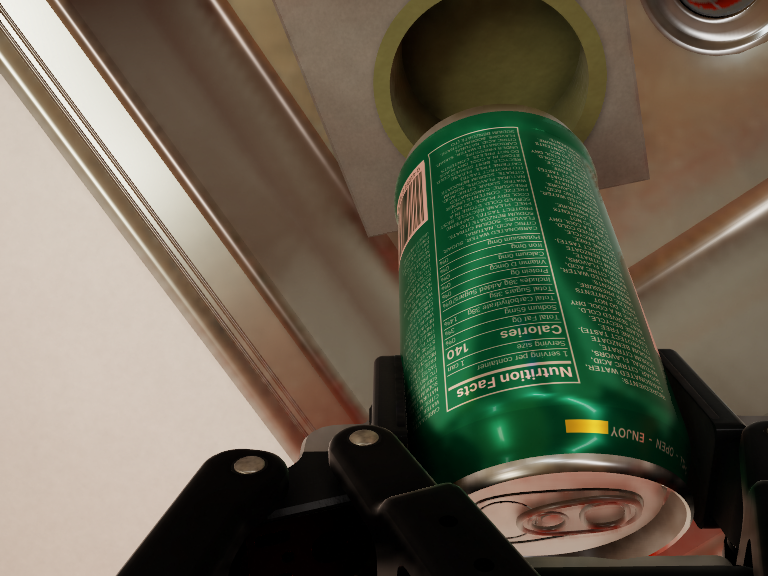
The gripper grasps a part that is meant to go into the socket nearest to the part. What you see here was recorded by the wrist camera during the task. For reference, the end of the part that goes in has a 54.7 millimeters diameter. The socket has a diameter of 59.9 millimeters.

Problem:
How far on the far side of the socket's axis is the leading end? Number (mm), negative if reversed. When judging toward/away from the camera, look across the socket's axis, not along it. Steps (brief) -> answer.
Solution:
Leading end at (491, 180), socket at (487, 89)
Gap along the axis ≈ 33.5 mm
Pushed straight in, it lands at (493, 127)
Its miss has a component of 38.1 px away from the camera
Scale that way ≈ 3.03 px/mm
Offset = 38.1 / 3.03 = 12.6 mm
Answer: 12.6

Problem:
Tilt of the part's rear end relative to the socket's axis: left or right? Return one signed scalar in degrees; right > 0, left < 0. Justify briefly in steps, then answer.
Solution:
Leading end at (491, 180)
50 mm back along its center line: (515, 318)
If it were straight, that would be at (486, 291)
The difference has a component of 30.7 px right
At about 4.4 px/mm, that's 30.7 / 4.4 = 7.0 mm
Its rear end leans asin(7.0 / 50) = 8° that way, so its leading end points left
Answer: 8

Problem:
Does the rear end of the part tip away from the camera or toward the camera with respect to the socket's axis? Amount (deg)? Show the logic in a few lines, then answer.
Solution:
Leading end at (491, 180)
50 mm back along its center line: (515, 318)
If it were straight, that would be at (486, 291)
The difference has a component of 29.7 px away from the camera
At about 3.37 px/mm, that's 29.7 / 3.37 = 8.8 mm
Its rear end leans asin(8.8 / 50) = 10° that way, so its leading end points toward the camera
Answer: away, 10 degrees

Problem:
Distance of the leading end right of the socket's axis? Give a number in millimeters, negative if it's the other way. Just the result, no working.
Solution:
2.5
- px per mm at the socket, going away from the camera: 3.1
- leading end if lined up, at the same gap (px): (484, 139)
